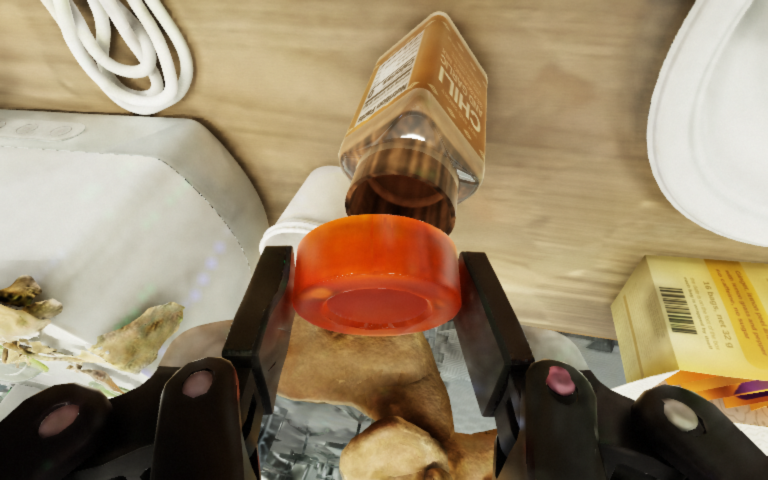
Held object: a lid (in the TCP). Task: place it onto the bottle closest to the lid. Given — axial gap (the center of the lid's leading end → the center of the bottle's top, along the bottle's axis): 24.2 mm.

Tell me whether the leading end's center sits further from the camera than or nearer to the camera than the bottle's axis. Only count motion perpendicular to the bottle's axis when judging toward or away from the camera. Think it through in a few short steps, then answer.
Leading end at (377, 259), bottle at (399, 214)
Gap along the axis ≈ 24.2 mm
Pushed straight on, it lands at (392, 200)
Its miss has a component of 12.3 px nearer to the camera
Scale that way ≈ 2.14 px/mm
Offset = 12.3 / 2.14 = 5.7 mm
So: nearer
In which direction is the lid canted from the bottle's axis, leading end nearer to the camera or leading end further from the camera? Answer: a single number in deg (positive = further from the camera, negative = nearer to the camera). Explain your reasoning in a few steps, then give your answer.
Leading end at (377, 259)
10 mm back along its center line: (377, 292)
If it were straight, that would be at (370, 289)
The difference has a component of 2.2 px further from the camera
At about 1.97 px/mm, that's 2.2 / 1.97 = 1.1 mm
Its rear end leans asin(1.1 / 10) = 6° that way, so its leading end points nearer to the camera
So: -6
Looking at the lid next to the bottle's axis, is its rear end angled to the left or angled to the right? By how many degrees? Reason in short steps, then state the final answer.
Leading end at (377, 259)
10 mm back along its center line: (377, 292)
If it were straight, that would be at (370, 289)
The difference has a component of 7.9 px to the right
At about 3.77 px/mm, that's 7.9 / 3.77 = 2.1 mm
Its rear end leans asin(2.1 / 10) = 12° that way, so its leading end points to the left
So: right, 12°
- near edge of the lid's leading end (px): (389, 213)
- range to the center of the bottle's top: 12.5 cm
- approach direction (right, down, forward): [0.19, -0.75, 0.63]
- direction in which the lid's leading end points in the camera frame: [0.00, -0.85, 0.53]
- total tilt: 14°
